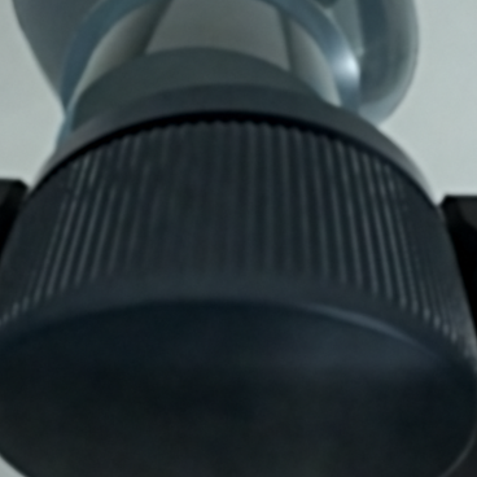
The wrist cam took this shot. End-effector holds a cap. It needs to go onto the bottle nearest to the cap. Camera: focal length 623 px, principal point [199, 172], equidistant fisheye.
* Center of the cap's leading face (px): [230, 271]
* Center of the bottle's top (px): [201, 187]
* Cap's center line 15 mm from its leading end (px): [224, 414]
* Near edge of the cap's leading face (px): [247, 84]
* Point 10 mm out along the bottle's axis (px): [195, 251]
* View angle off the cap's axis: 47 degrees
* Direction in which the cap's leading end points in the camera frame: [0.06, -0.62, 0.78]
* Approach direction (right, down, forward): [0.06, -0.59, 0.81]

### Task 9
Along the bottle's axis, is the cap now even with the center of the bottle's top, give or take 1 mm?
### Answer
No
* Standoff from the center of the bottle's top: 12.4 mm
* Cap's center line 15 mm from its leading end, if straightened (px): [225, 410]
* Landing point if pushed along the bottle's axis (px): [233, 188]
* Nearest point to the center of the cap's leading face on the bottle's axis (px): [193, 269]

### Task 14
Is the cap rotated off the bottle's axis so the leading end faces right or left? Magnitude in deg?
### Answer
0 degrees

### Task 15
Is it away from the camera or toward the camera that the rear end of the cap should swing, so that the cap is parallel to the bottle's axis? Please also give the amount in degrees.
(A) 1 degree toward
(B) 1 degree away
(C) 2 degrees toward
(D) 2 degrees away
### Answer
C

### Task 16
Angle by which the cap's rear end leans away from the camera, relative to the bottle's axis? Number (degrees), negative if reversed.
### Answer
+2
